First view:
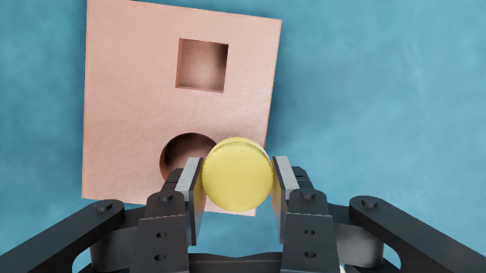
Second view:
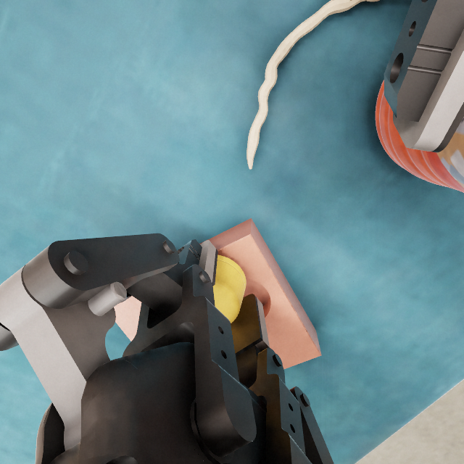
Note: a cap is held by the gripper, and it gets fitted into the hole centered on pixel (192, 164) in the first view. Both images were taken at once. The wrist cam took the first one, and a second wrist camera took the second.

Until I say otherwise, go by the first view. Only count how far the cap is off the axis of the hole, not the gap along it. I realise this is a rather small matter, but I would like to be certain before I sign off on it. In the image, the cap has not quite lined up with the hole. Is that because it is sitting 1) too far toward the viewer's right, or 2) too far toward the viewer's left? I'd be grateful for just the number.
1

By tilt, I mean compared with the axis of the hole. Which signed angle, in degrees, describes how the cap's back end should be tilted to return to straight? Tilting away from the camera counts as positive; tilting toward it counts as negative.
+7°
